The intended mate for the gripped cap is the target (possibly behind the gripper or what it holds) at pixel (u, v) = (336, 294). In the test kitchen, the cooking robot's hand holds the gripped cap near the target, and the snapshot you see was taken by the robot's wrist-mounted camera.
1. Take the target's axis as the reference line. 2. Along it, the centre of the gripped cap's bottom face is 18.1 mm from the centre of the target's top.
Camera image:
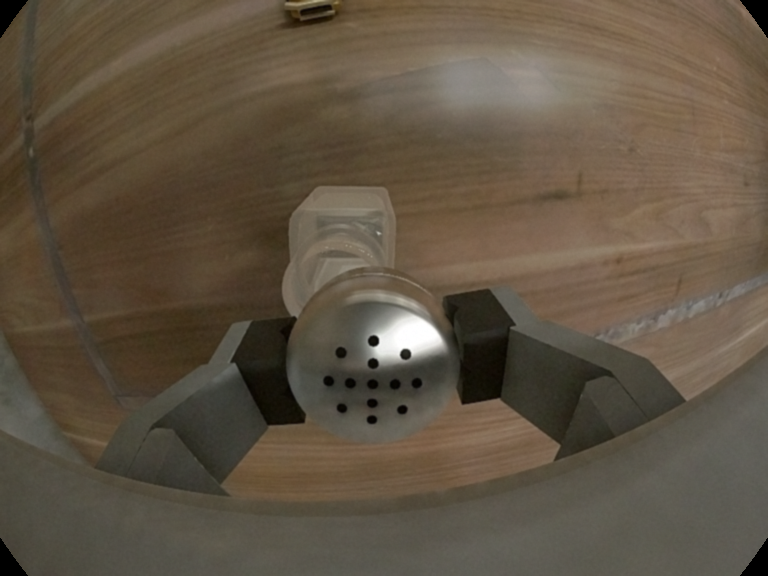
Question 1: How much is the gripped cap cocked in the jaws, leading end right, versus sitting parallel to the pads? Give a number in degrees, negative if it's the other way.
-1

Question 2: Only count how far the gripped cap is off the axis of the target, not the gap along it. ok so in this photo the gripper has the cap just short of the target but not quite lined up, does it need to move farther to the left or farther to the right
farther to the left

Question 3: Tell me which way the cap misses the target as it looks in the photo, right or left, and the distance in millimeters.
Right, 9.9 millimeters

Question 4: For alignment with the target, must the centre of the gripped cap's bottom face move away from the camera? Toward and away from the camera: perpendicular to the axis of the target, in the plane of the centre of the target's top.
No

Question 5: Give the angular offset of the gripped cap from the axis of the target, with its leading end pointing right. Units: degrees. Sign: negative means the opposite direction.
+3

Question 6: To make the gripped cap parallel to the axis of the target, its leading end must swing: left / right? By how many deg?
3 deg left

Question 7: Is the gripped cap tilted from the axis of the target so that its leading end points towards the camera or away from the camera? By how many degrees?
15 deg away

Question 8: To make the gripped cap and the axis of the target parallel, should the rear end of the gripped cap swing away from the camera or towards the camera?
Away

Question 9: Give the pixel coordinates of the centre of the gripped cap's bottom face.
(373, 339)

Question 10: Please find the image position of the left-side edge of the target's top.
(281, 290)

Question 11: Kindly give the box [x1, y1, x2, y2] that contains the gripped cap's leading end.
[302, 266, 445, 402]

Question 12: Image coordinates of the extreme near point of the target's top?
(338, 240)

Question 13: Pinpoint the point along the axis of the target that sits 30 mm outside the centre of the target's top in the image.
(324, 362)

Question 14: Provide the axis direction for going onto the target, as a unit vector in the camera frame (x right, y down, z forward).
[-0.06, -0.41, 0.91]

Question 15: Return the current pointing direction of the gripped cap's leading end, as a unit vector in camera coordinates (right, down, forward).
[-0.02, -0.16, 0.99]

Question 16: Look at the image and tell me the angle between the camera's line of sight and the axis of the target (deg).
26

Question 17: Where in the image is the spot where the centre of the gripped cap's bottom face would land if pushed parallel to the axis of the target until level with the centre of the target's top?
(371, 302)

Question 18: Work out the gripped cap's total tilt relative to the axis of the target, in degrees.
15

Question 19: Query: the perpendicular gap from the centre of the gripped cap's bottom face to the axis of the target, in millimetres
10.0
